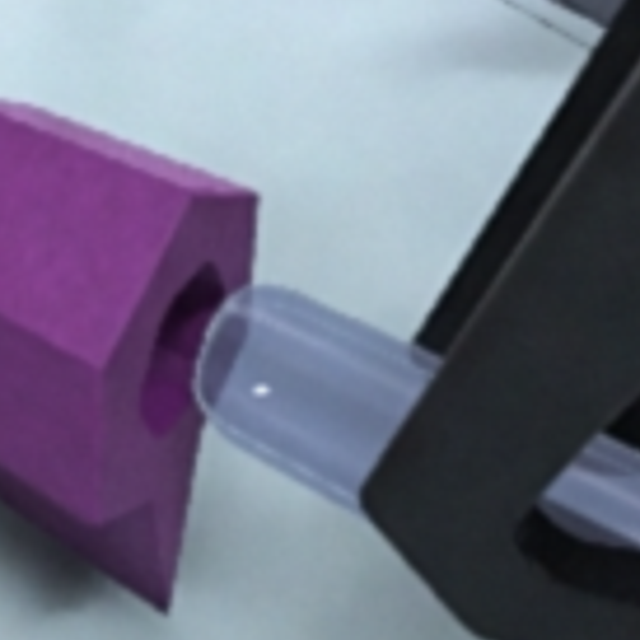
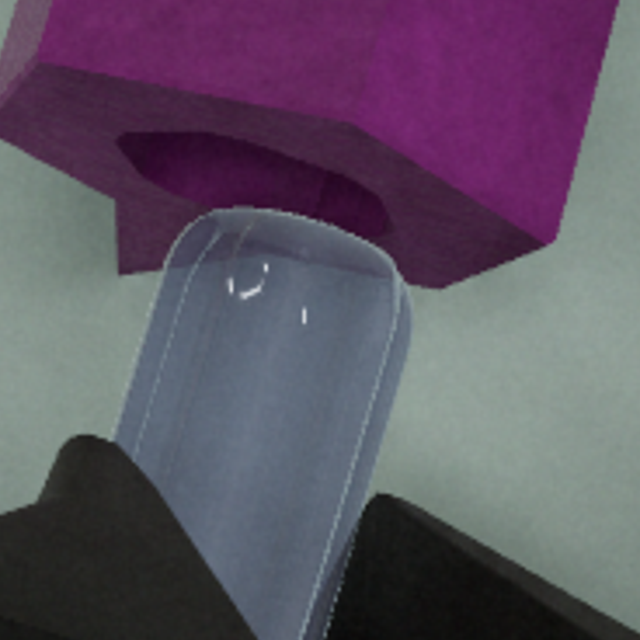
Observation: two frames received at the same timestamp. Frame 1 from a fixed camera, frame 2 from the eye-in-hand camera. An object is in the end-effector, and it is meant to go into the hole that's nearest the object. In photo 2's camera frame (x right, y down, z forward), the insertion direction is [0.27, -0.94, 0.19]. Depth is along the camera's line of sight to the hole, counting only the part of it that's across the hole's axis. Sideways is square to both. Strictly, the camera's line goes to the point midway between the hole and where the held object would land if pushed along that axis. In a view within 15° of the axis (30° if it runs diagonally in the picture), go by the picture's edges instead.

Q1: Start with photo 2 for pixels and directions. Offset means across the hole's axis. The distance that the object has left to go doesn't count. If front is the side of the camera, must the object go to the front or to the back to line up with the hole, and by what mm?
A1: To the front, 2.9 mm.

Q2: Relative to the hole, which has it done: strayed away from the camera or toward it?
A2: away

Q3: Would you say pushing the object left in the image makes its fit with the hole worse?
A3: No

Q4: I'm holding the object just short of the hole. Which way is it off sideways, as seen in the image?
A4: Right.

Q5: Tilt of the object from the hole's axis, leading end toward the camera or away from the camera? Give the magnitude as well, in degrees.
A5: 1° toward
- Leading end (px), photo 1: (214, 341)
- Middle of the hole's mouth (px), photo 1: (184, 349)
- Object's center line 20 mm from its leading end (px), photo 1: (402, 438)
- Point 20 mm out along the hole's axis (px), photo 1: (375, 446)
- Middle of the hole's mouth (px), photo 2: (256, 185)
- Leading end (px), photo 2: (310, 228)
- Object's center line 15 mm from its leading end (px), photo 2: (251, 425)
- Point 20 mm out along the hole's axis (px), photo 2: (178, 453)
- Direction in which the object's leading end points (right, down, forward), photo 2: [0.28, -0.94, 0.18]
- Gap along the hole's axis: 1.2 mm
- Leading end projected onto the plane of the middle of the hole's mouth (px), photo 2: (314, 213)
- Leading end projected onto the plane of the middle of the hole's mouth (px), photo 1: (204, 337)

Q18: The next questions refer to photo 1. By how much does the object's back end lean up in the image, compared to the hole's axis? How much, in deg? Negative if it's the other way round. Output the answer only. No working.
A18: -1
